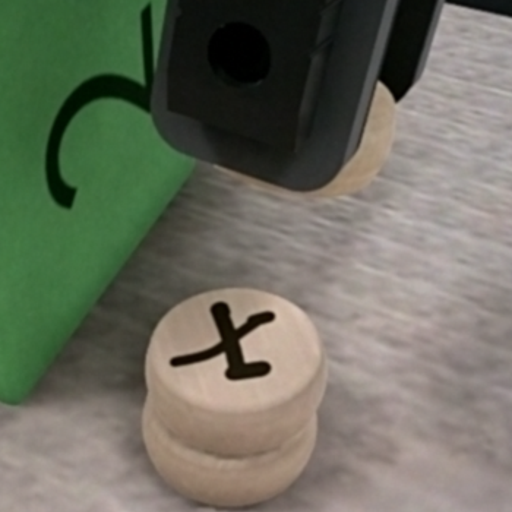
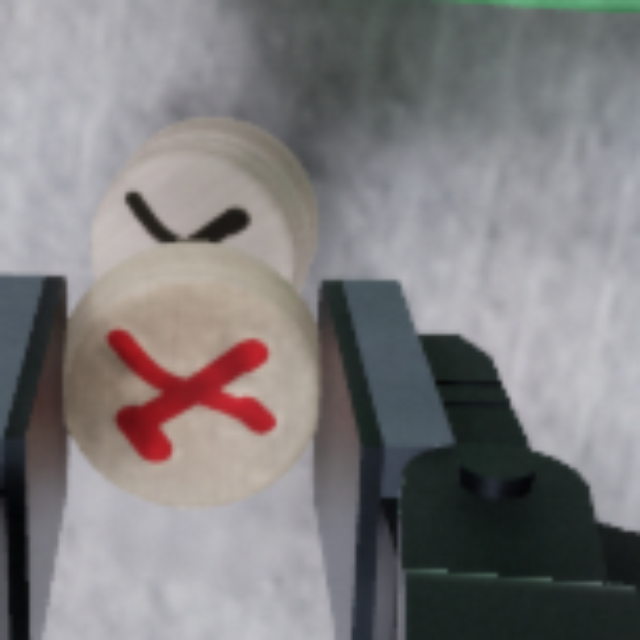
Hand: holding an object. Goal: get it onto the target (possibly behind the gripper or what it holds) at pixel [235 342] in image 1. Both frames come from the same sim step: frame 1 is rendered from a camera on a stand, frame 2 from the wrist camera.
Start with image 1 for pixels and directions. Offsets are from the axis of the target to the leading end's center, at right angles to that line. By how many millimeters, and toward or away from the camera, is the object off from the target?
6.1 mm away from the camera.

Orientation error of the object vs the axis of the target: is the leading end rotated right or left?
Left

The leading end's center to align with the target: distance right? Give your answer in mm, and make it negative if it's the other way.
-5.3

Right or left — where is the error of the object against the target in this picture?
Right

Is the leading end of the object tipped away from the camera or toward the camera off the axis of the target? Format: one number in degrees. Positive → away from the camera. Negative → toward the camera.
-11

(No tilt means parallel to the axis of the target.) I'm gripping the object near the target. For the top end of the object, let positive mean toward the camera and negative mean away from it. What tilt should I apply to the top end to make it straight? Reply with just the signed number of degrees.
11

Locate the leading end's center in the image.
[279, 154]

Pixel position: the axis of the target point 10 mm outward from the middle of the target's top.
[235, 287]

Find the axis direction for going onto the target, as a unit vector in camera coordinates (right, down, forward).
[0.06, 0.72, 0.69]

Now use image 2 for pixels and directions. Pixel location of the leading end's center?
[191, 352]

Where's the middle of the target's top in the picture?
[188, 256]

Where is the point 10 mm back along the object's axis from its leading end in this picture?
[191, 399]

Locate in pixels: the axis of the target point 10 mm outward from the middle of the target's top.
[162, 277]

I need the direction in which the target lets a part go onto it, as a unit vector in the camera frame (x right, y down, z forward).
[0.31, -0.22, 0.93]

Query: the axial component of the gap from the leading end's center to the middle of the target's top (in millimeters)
26.5 mm

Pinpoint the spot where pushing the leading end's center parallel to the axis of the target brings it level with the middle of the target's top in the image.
[255, 286]

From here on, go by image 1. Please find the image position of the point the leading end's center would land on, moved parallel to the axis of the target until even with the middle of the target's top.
[275, 311]

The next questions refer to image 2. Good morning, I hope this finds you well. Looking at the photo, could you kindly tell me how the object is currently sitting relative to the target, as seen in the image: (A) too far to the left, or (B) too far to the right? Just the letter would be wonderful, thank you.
B

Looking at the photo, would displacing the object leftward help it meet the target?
Yes
